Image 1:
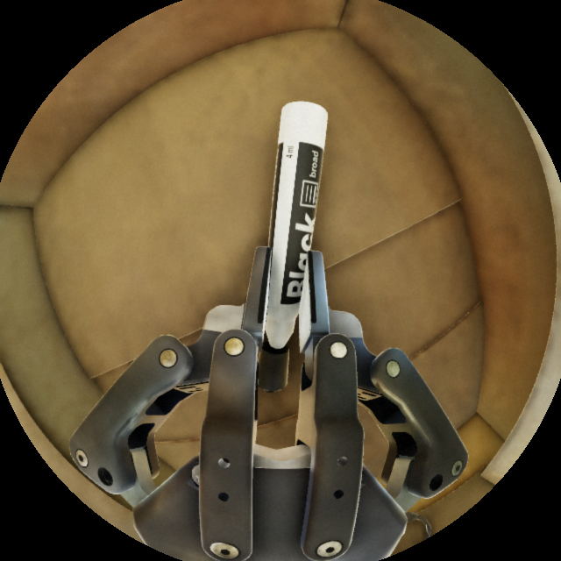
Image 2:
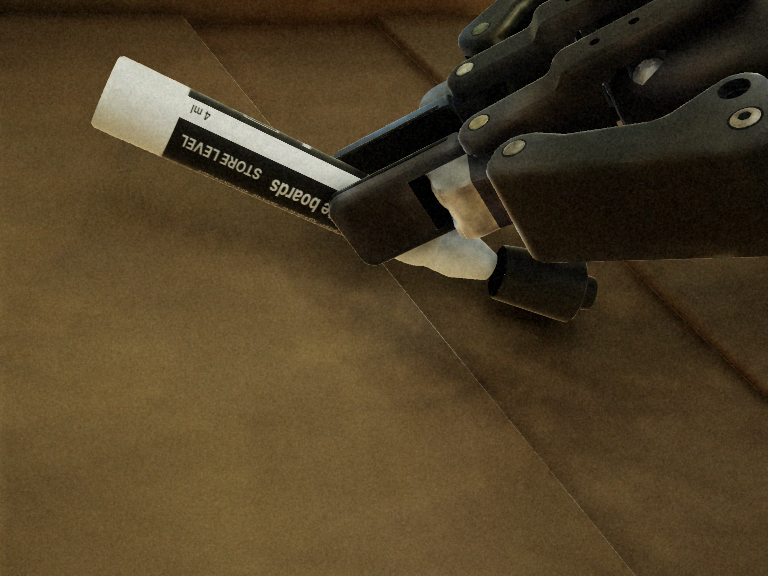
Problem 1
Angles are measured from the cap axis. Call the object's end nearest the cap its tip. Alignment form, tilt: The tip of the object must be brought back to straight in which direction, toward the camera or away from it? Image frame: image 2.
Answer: The tip must be brought back 9° toward the camera.
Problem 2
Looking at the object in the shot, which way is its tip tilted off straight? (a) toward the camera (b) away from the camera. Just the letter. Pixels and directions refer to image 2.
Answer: b
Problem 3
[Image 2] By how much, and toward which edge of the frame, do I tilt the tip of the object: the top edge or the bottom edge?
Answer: 10° toward the top edge
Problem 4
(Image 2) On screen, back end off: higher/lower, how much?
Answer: Higher, 10°
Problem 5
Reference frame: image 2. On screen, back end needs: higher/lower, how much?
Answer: Lower, 10°
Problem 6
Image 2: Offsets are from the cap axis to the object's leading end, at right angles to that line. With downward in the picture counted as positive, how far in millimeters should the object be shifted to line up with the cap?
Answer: +0.8 mm
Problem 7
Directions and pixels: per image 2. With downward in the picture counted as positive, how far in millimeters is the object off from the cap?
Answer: -0.8 mm
